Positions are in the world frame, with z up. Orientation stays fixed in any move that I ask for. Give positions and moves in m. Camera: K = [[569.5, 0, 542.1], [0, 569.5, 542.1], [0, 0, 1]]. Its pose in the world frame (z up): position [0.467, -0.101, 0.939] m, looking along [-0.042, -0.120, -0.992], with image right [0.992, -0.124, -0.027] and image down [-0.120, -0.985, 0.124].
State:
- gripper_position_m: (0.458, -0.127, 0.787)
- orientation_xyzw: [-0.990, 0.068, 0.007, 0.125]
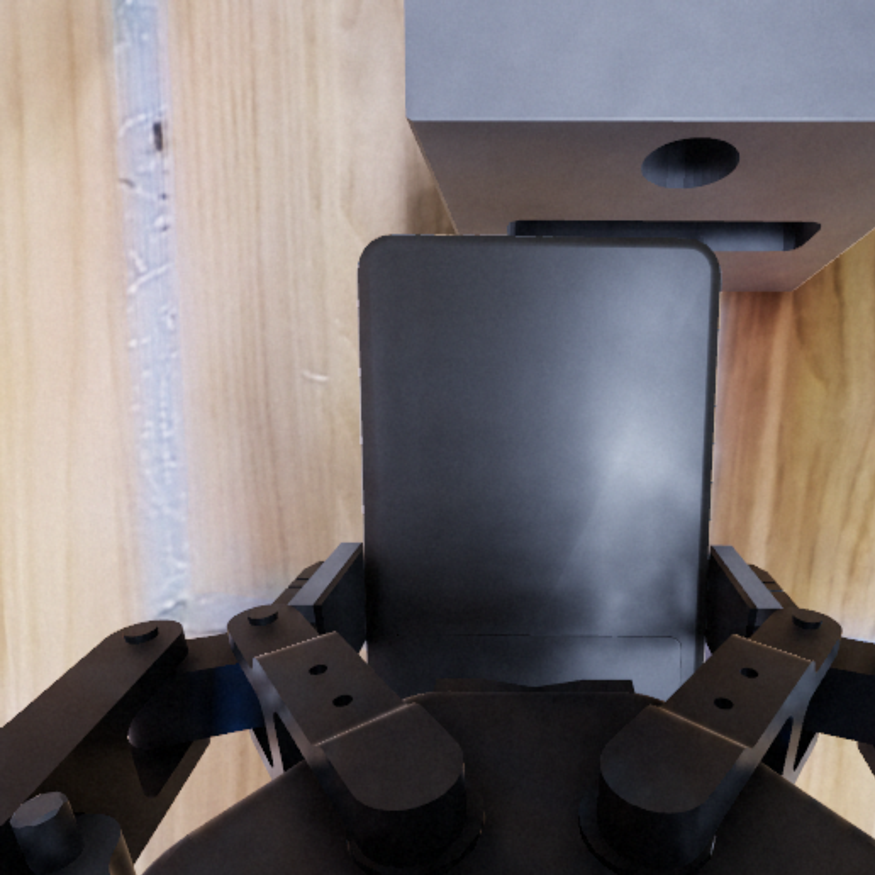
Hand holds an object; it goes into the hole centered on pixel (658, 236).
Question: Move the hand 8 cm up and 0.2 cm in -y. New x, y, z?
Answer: (0.458, -0.129, 0.867)

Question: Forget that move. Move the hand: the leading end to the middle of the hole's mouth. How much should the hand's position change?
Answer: (0.035, 0.011, -0.036)
